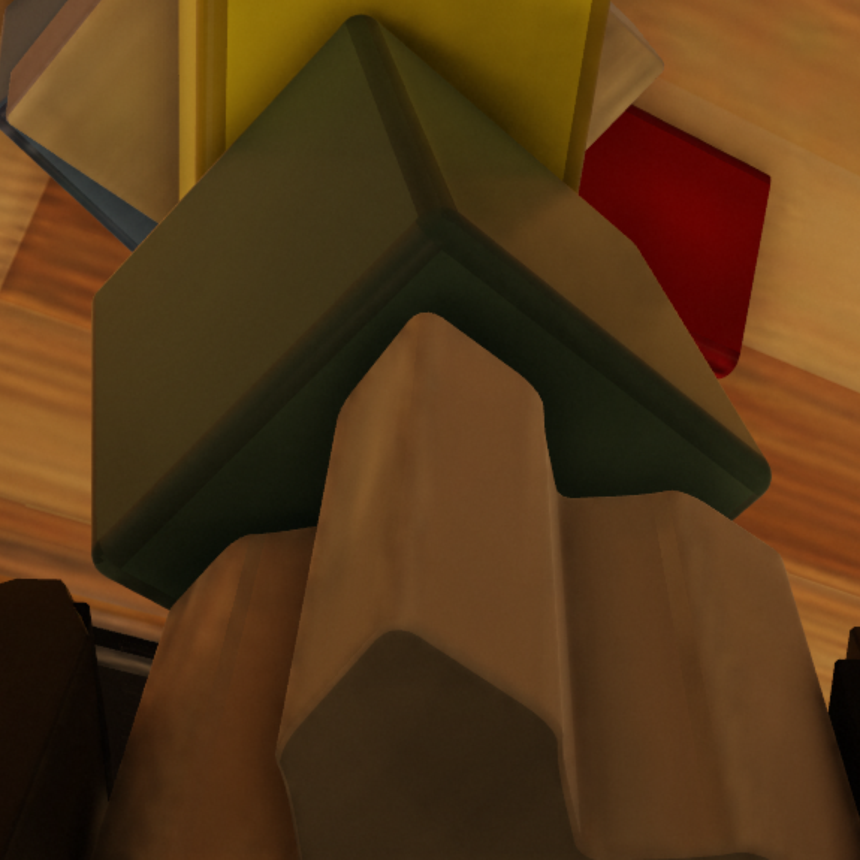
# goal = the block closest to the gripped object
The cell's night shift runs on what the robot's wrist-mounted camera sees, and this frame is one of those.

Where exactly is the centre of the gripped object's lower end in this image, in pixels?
(468, 589)
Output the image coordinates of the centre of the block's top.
(448, 530)
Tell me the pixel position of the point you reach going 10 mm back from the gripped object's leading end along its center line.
(465, 712)
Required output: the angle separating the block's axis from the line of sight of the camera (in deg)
42°
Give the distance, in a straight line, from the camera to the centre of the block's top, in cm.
8.5 cm
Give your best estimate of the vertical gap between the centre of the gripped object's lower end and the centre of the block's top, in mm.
5.3 mm
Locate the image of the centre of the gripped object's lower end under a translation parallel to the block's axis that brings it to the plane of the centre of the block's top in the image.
(449, 526)
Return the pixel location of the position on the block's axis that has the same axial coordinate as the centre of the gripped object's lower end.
(466, 592)
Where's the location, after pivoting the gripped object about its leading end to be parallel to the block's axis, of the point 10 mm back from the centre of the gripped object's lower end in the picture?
(508, 726)
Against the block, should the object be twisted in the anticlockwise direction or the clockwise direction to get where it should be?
clockwise
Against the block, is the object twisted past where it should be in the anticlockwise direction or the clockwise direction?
anticlockwise
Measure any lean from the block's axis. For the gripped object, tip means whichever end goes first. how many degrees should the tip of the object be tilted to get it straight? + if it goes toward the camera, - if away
+9°
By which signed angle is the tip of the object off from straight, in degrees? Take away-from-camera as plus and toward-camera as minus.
+9°
